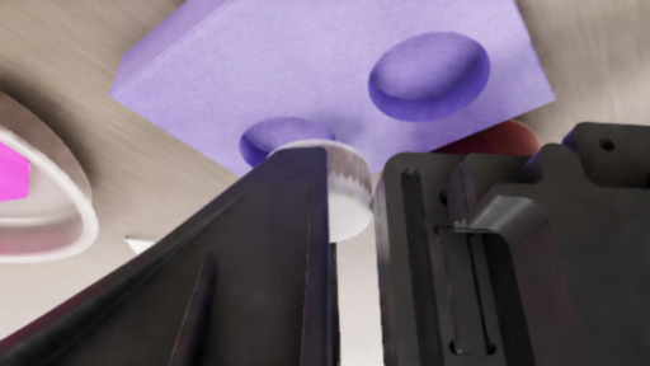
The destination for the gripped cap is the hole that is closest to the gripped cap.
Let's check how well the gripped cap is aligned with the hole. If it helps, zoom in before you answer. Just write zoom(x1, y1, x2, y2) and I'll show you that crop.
zoom(200, 10, 470, 280)
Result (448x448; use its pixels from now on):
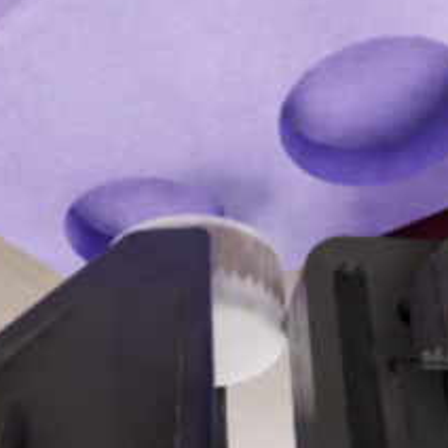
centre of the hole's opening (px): (147, 233)
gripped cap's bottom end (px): (193, 270)
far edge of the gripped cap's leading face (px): (190, 317)
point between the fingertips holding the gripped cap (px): (178, 293)
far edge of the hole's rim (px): (148, 279)
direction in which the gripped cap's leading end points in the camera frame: [0.01, -0.83, 0.56]
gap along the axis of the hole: 13.7 mm
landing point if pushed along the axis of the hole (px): (193, 208)
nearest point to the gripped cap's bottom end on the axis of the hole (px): (145, 294)
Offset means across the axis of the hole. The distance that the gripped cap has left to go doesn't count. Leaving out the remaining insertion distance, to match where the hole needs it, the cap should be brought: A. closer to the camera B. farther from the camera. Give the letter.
B
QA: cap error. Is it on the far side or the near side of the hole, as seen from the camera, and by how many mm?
Near side, 7.7 mm
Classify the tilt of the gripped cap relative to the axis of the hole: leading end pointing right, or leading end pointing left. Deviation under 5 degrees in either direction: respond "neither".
neither
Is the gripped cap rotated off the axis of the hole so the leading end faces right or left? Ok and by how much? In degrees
right, 1.0 degrees
